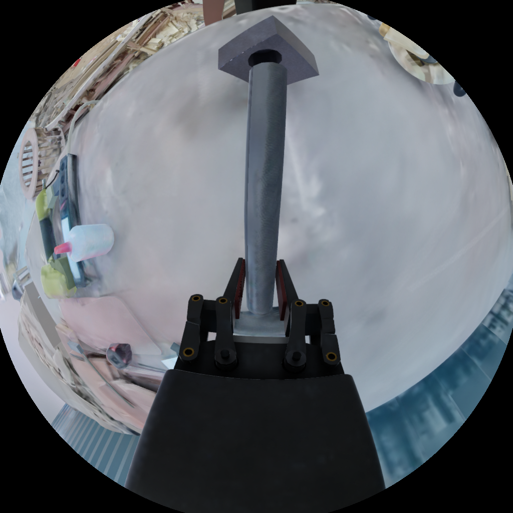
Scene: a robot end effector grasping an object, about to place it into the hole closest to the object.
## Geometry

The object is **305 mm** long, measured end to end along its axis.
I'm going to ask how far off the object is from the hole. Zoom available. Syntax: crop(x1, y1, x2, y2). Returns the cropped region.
crop(180, 0, 400, 220)
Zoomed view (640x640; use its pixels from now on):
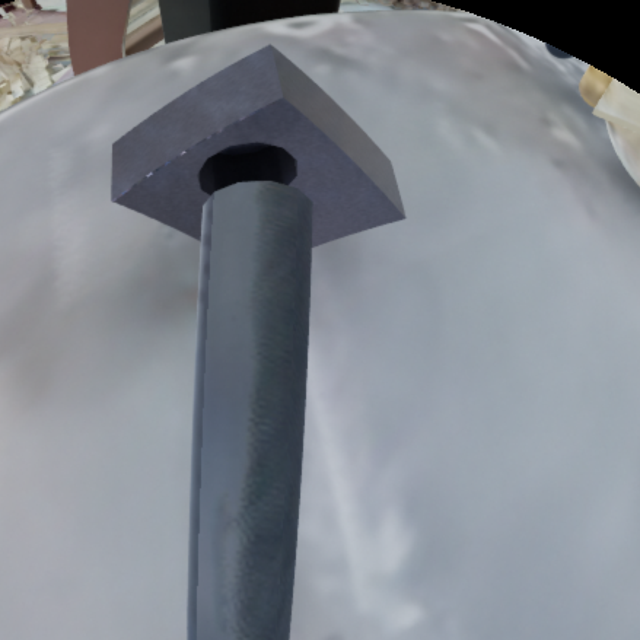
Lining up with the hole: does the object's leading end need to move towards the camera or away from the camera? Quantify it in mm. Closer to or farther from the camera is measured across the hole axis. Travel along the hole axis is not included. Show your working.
Leading end at [257, 208], hole at [247, 174]
Gap along the axis ≈ 37.3 mm
Pushed straight in, it lands at [248, 143]
Its miss has a component of 30.5 px towards the camera
Scale that way ≈ 1.6 px/mm
Offset = 30.5 / 1.6 = 19.1 mm
Answer: away, 19.1 mm
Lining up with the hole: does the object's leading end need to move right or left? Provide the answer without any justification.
left
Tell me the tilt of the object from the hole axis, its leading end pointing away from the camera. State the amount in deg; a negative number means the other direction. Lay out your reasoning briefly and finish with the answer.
If it were straight, the object would be seen about 50° from end-on
It's seen about 56° from end-on
Its back end leans 56 - 50 = 6° away from the camera, so its leading end points towards the camera
Answer: -6
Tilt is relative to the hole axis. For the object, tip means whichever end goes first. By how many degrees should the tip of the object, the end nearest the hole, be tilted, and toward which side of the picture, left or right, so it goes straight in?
6° to the left
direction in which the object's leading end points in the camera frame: [0.03, -0.91, -0.41]
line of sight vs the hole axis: 46 degrees
